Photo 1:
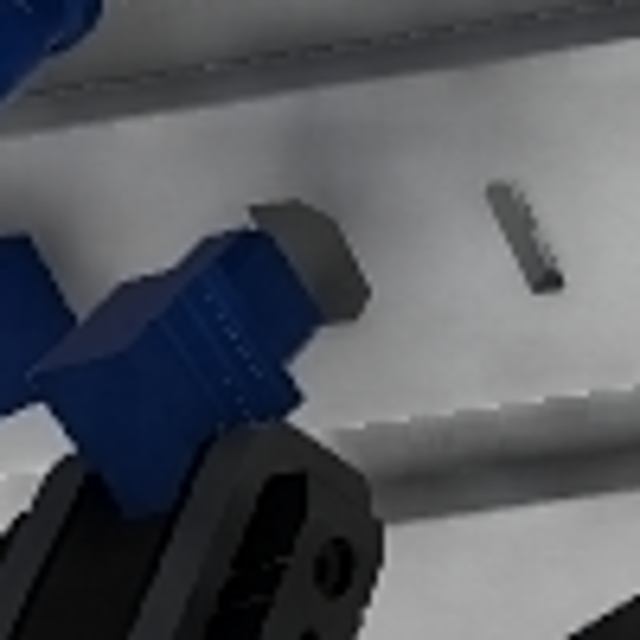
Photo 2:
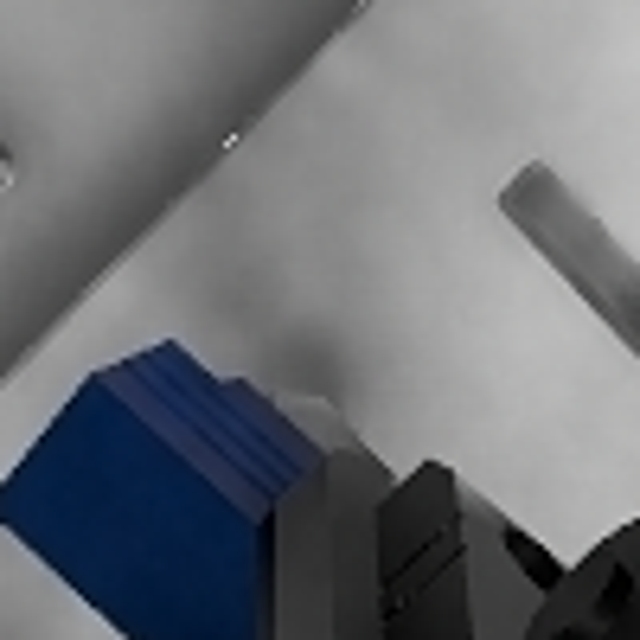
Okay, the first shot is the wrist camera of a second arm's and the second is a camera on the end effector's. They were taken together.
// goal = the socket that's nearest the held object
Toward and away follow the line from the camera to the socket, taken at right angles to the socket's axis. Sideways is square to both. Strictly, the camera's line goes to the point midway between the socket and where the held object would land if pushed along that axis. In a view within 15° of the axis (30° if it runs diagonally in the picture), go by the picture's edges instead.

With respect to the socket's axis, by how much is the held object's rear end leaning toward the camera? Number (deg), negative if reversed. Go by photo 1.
1
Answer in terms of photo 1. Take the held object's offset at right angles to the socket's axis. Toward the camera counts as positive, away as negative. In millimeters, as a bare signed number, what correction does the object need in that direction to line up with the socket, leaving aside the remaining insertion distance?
-3
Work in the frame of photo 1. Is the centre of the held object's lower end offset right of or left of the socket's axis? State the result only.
Left
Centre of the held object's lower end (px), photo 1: (268, 283)
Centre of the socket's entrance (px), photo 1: (314, 262)
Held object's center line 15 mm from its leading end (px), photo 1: (187, 369)
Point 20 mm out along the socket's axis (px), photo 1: (210, 376)
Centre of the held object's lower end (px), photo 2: (271, 474)
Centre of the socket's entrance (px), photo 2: (327, 496)
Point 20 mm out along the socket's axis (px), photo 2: (244, 554)
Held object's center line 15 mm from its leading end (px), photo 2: (205, 514)
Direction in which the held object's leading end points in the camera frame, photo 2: [0.36, -0.22, 0.91]
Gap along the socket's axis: 8 mm
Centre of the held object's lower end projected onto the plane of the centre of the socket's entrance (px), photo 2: (305, 453)
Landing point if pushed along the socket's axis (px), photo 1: (310, 238)
